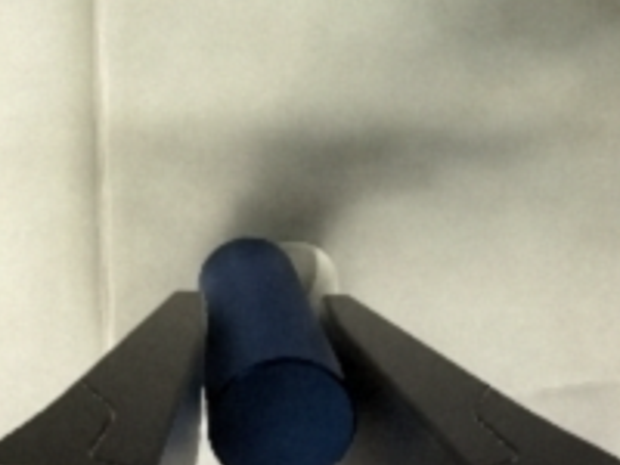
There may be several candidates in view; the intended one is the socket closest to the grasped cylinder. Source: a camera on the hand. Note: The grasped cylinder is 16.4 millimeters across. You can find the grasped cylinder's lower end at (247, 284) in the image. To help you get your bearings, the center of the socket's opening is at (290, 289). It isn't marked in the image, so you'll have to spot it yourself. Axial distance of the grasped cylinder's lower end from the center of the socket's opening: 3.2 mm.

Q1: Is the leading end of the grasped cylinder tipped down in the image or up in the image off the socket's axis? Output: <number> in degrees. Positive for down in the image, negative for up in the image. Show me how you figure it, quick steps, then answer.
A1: Leading end at (247, 284)
30 mm back along its center line: (265, 357)
If it were straight, that would be at (286, 345)
The difference has a component of 11.8 px down in the image
At about 7.22 px/mm, that's 11.8 / 7.22 = 1.6 mm
Its rear end leans asin(1.6 / 30) = 3° that way, so its leading end points up in the image
=> -3

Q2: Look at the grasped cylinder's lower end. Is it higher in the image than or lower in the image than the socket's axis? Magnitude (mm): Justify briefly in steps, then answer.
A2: Leading end at (247, 284), socket at (290, 289)
Gap along the axis ≈ 3.2 mm
Pushed straight in, it lands at (244, 279)
Its miss has a component of 12.1 px up in the image
Scale that way ≈ 5.67 px/mm
Offset = 12.1 / 5.67 = 2.1 mm
=> 2.1 mm higher

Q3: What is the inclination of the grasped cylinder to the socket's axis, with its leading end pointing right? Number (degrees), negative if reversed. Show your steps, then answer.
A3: Leading end at (247, 284)
30 mm back along its center line: (265, 357)
If it were straight, that would be at (286, 345)
The difference has a component of 20.0 px left
At about 7.57 px/mm, that's 20.0 / 7.57 = 2.6 mm
Its rear end leans asin(2.6 / 30) = 5° that way, so its leading end points right
=> 5
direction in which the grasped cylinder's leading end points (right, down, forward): [0.00, -0.21, 0.98]
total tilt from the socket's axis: 6°
